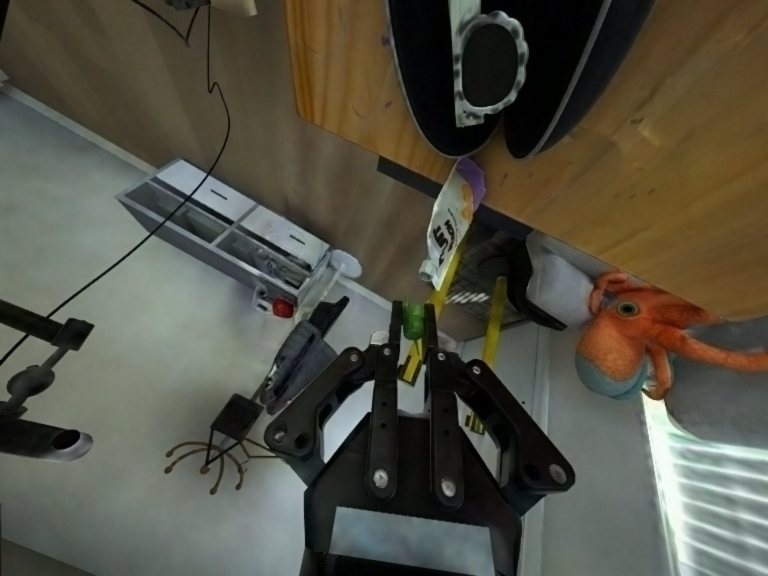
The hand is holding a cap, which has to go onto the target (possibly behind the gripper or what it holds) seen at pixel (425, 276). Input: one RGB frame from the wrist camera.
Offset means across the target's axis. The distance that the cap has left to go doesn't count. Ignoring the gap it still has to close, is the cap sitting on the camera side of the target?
No

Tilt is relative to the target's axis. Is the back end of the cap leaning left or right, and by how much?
Right, 22°

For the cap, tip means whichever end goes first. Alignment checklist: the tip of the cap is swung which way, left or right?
left

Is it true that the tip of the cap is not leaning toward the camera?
Yes

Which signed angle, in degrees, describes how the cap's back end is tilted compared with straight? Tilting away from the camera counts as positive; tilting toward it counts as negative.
-11°
